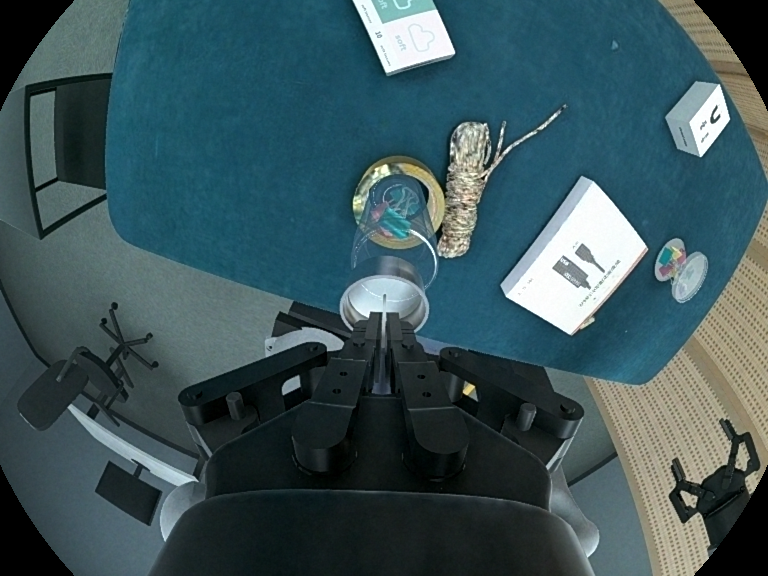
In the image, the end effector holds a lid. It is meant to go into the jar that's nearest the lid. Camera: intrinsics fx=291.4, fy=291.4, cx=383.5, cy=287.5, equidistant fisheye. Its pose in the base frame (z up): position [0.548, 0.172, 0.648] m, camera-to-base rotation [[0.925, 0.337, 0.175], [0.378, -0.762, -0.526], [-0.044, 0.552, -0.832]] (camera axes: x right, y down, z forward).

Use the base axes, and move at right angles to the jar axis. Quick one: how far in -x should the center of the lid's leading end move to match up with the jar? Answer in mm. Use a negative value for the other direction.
-5
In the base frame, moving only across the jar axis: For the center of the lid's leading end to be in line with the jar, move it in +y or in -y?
+y
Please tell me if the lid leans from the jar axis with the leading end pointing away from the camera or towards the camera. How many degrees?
5° towards
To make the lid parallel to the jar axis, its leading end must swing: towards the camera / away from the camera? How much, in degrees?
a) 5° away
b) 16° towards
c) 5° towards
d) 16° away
a
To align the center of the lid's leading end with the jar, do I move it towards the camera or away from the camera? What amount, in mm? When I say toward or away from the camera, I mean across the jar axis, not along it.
0 mm
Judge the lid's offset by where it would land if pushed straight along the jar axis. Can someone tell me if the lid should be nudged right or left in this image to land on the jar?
It should be nudged right.
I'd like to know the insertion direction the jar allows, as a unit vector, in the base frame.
[0.00, 0.00, -1.00]
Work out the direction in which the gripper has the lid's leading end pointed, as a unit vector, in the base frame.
[-0.05, 0.07, -1.00]
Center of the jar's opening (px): (394, 267)
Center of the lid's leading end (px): (385, 287)
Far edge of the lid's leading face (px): (383, 315)
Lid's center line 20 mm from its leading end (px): (384, 309)
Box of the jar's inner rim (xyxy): [355, 230, 433, 299]
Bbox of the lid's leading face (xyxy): [347, 255, 423, 315]
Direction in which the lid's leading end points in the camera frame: [0.02, -0.62, 0.78]
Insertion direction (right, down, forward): [0.04, -0.55, 0.83]
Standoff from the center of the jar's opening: 26 mm
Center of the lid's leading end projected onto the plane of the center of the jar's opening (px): (386, 267)
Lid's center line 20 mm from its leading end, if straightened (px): (383, 307)
